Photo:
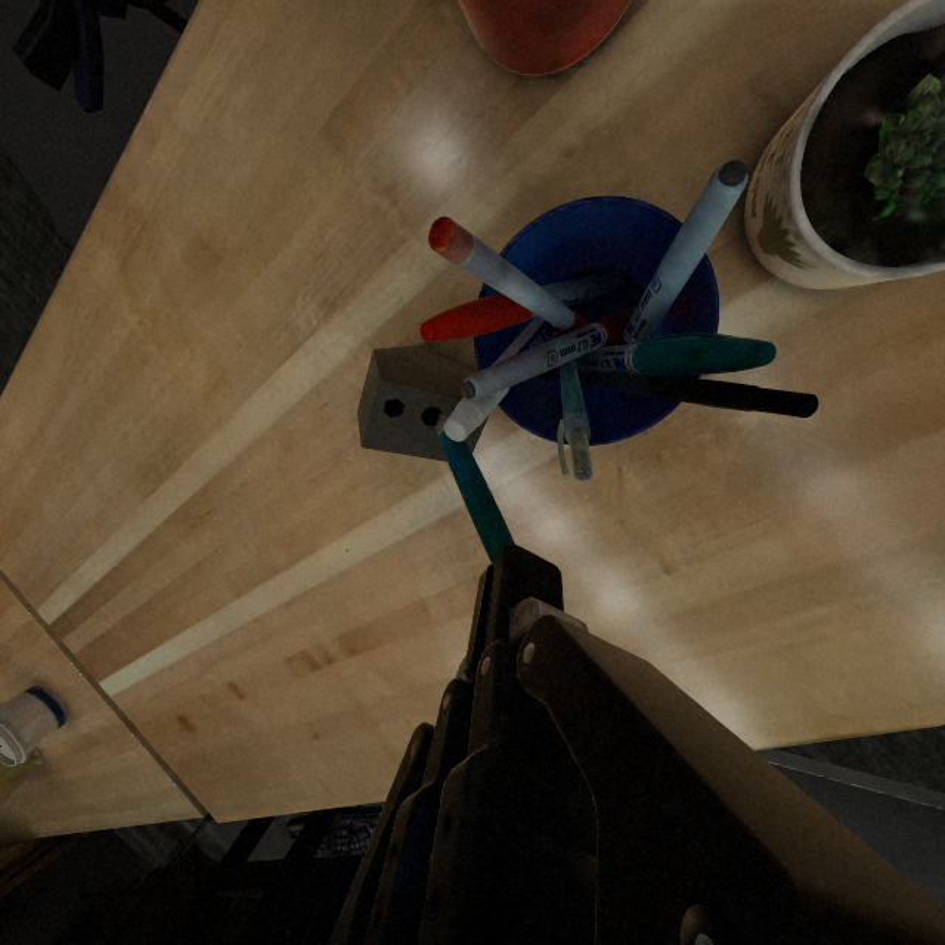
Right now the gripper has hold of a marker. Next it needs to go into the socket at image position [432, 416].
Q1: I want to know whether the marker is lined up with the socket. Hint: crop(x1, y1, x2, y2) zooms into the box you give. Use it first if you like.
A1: crop(330, 350, 480, 500)
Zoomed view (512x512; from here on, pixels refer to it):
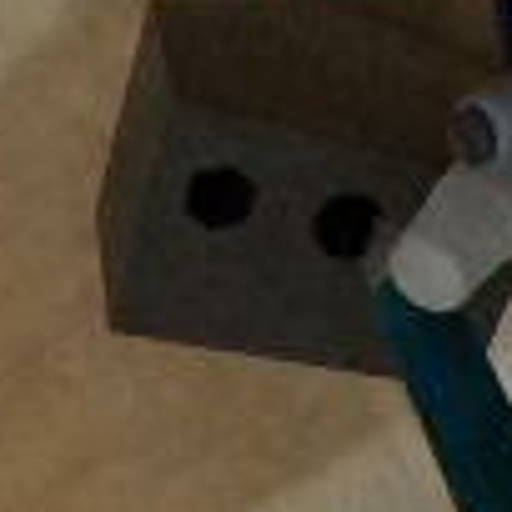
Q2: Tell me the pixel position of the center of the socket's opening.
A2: [349, 226]
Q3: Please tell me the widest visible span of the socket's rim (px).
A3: 74 px
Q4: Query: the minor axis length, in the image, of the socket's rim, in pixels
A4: 64 px
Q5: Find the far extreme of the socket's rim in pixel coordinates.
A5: [362, 255]
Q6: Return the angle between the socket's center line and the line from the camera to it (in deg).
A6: 31°
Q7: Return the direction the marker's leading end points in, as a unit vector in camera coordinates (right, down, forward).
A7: [-0.35, -0.74, 0.58]
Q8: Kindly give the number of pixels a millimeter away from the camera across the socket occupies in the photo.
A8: 6.1
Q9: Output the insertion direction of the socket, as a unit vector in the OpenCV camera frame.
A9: [-0.28, -0.59, 0.76]
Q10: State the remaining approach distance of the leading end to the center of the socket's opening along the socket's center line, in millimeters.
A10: 10.5 mm
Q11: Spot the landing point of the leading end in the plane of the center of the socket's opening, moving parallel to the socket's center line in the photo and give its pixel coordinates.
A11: [360, 182]
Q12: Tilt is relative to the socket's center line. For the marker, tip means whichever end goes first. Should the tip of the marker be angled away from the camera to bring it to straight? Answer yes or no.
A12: yes
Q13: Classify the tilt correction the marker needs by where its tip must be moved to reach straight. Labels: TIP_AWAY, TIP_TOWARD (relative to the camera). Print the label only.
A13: TIP_AWAY
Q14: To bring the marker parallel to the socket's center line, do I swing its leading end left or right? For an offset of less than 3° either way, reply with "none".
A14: none
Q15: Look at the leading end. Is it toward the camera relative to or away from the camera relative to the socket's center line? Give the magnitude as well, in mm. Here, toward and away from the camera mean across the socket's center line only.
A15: Toward, 5.9 mm
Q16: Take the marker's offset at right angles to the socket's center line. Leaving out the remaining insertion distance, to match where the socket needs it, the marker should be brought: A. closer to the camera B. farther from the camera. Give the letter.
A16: B
